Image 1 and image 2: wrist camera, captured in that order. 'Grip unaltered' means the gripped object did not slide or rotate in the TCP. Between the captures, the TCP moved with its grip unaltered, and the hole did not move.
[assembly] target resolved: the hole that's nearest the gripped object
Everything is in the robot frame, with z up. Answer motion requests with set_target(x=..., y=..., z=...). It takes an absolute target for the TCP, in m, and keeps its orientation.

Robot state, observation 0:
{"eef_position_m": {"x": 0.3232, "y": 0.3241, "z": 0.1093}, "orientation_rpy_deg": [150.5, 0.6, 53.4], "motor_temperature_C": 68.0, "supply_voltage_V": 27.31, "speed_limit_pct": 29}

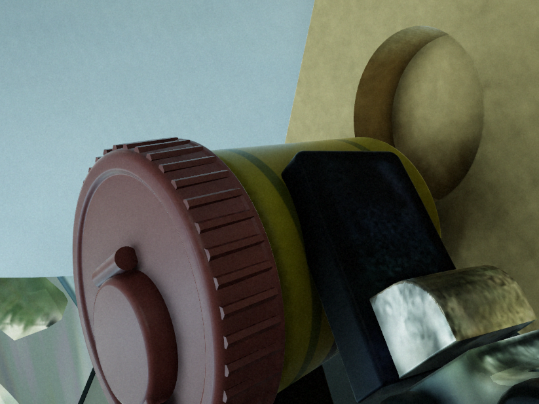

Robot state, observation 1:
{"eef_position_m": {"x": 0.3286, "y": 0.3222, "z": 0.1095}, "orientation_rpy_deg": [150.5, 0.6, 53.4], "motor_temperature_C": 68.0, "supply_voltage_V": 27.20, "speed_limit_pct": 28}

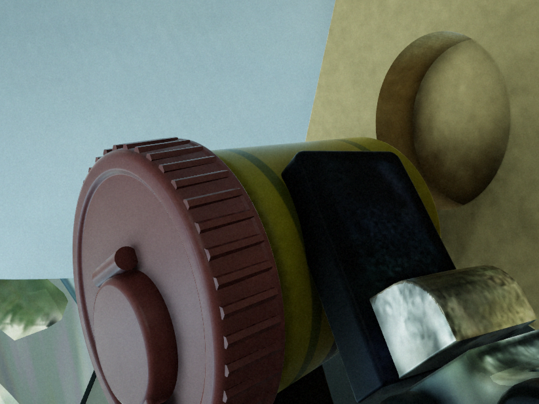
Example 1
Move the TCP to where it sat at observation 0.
set_target(x=0.3232, y=0.3241, z=0.1093)

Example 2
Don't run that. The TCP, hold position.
set_target(x=0.3286, y=0.3222, z=0.1095)
